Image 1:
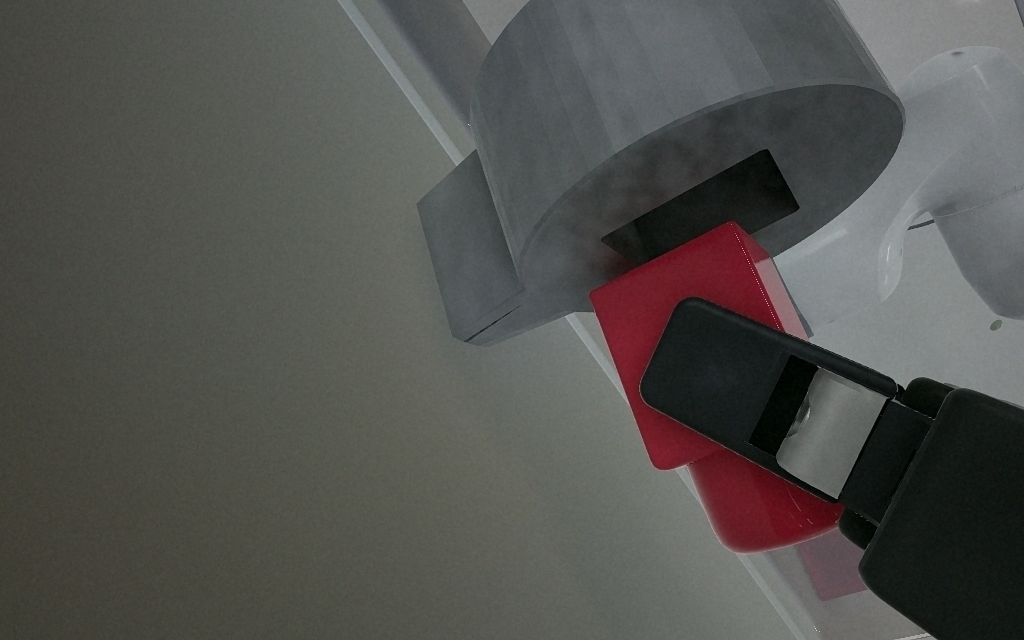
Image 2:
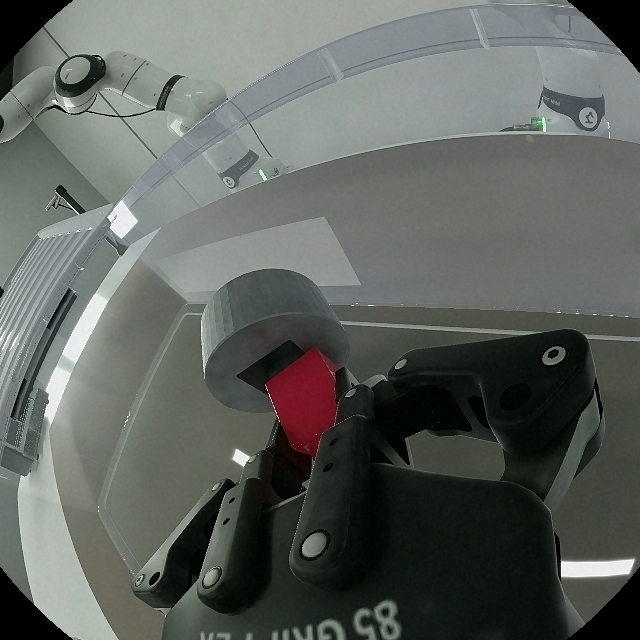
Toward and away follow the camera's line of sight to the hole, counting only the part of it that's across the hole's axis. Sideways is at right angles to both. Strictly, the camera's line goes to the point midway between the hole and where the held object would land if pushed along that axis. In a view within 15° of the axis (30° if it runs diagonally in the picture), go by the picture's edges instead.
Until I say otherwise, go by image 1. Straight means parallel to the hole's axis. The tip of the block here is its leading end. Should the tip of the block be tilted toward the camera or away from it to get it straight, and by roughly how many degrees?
Away from the camera, 4°

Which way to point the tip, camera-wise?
Away from the camera.

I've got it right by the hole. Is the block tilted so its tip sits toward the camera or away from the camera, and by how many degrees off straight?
Tip toward the camera, 4°

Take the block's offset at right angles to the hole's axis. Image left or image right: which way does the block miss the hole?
Image left

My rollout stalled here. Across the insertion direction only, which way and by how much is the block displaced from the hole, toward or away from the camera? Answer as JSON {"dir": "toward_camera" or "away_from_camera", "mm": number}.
{"dir": "away_from_camera", "mm": 9}

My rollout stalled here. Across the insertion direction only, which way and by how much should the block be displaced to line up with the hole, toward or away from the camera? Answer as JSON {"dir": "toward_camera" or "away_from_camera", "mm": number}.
{"dir": "toward_camera", "mm": 9}
